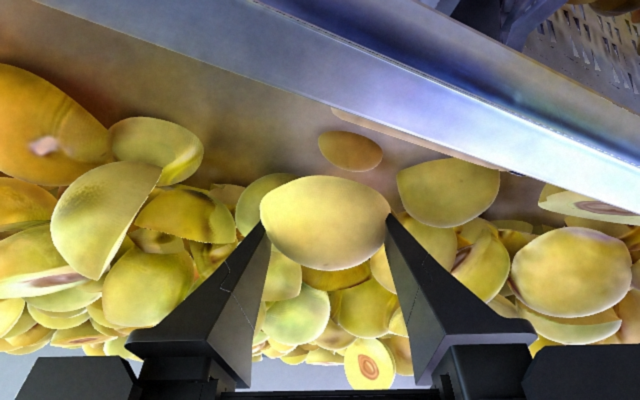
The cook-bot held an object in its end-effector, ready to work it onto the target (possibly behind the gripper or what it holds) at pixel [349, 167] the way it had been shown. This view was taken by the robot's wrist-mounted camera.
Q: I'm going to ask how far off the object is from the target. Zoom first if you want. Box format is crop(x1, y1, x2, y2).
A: crop(270, 100, 490, 320)
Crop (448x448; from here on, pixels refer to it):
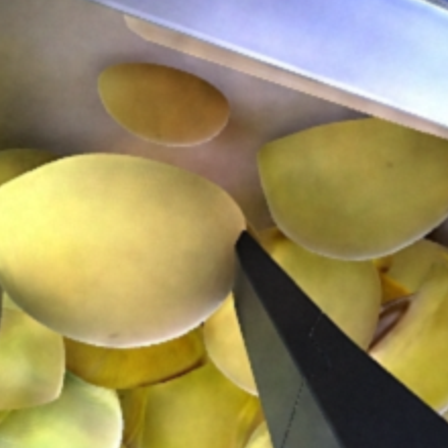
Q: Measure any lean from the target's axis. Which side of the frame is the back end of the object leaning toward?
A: Right
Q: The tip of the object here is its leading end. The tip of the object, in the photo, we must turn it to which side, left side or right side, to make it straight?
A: right
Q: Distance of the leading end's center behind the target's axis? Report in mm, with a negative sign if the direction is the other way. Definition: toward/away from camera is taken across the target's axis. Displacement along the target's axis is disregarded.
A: -2.9
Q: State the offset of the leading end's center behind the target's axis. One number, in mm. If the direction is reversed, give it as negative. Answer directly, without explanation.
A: -2.9
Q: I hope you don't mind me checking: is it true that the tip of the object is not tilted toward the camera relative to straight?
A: Yes
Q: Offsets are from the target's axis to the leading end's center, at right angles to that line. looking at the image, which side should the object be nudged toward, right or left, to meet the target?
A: right
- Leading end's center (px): (114, 231)
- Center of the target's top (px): (161, 136)
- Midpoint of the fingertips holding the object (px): (115, 243)
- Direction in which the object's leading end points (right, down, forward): [-0.04, -0.82, 0.57]
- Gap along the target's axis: 30.2 mm
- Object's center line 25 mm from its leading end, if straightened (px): (106, 327)
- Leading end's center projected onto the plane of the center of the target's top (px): (124, 129)
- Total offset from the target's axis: 10.7 mm
